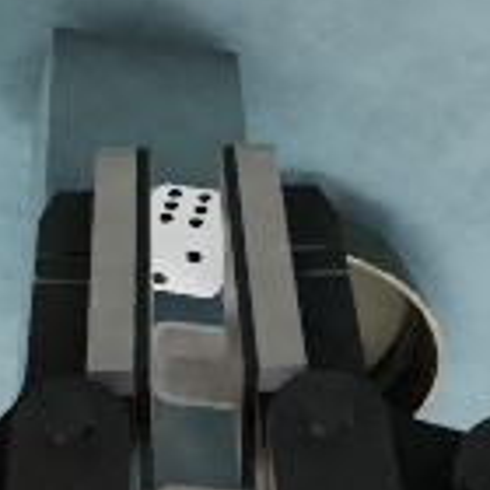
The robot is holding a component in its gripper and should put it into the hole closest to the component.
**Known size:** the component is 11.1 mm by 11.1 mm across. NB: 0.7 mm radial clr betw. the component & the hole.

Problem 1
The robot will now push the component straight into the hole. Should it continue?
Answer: Not yet. Swing the component's tail end 14.2° right and 2.9° toward the camera, pivoting on its leading end. Roll it 15.9° counterclockwise, as seen from its tail end. Move the component 6 mm right and 4 mm away from the camera. Then guide it straight in.
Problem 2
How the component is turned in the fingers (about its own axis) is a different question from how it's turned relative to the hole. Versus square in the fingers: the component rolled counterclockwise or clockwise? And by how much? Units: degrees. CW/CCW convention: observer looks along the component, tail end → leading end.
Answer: Clockwise, 15.0°
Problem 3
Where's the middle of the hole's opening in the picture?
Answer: (200, 364)
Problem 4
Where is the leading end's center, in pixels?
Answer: (186, 271)
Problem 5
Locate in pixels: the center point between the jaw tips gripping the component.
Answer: (186, 235)
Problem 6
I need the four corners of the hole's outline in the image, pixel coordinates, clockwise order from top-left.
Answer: (157, 325), (239, 335), (245, 405), (159, 395)
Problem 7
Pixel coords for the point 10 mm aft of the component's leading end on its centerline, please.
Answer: (186, 214)
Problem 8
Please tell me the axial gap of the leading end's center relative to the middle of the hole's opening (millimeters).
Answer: 22 mm
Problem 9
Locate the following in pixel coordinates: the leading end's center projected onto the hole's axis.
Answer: (236, 265)
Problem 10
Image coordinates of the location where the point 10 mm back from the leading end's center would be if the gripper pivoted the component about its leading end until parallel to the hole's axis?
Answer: (203, 221)
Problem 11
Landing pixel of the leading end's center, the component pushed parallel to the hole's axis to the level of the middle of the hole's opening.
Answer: (153, 372)
